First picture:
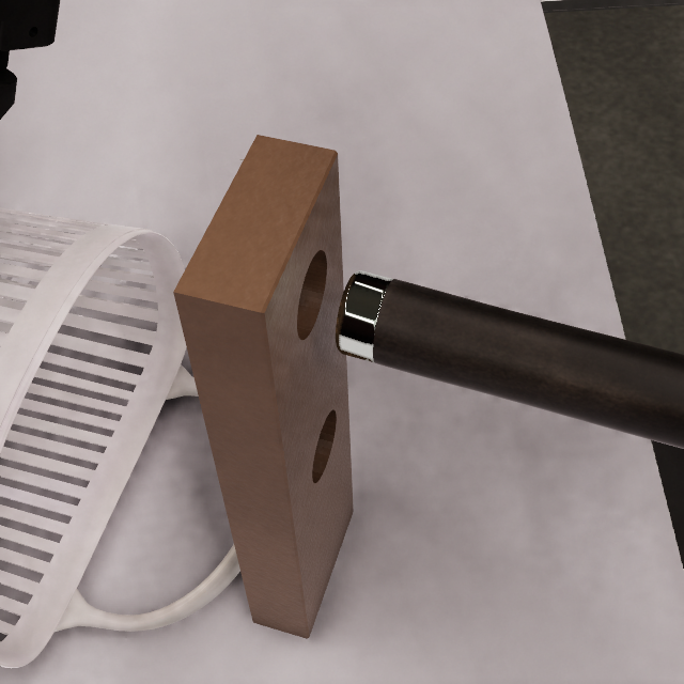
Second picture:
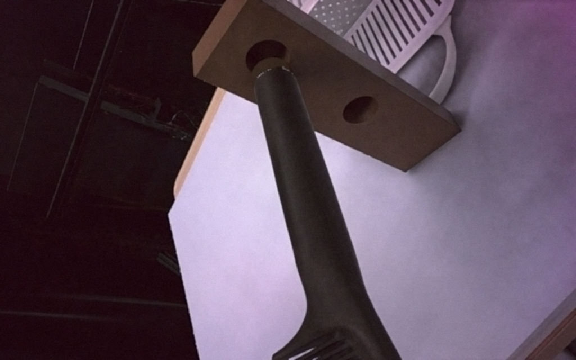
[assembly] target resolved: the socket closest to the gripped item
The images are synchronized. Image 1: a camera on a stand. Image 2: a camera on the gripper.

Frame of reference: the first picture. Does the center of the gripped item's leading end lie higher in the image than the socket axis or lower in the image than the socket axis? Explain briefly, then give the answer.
Leading end at [345, 310], socket at [312, 295]
Gap along the axis ≈ 8.0 mm
Pushed straight in, it lands at [311, 302]
Its miss has a component of 7.8 px toward the bottom of the picture
Scale that way ≈ 4.54 px/mm
Offset = 7.8 / 4.54 = 1.7 mm
=> lower
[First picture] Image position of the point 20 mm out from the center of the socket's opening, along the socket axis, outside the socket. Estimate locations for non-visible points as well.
[399, 315]
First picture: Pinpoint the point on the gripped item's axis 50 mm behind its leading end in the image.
[572, 366]
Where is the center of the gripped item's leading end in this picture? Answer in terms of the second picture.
[271, 73]
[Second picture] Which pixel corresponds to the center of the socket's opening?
[267, 59]
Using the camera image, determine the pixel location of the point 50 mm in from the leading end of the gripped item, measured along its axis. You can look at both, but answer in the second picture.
[293, 157]
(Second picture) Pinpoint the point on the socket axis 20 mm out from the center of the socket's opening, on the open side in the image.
[275, 87]
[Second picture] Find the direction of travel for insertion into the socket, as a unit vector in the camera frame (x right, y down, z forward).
[-0.18, -0.78, 0.59]
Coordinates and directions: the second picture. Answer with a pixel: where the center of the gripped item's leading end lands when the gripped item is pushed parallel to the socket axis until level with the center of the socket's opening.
[269, 62]
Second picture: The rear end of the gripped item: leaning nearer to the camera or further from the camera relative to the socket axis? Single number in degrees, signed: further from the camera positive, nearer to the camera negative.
1
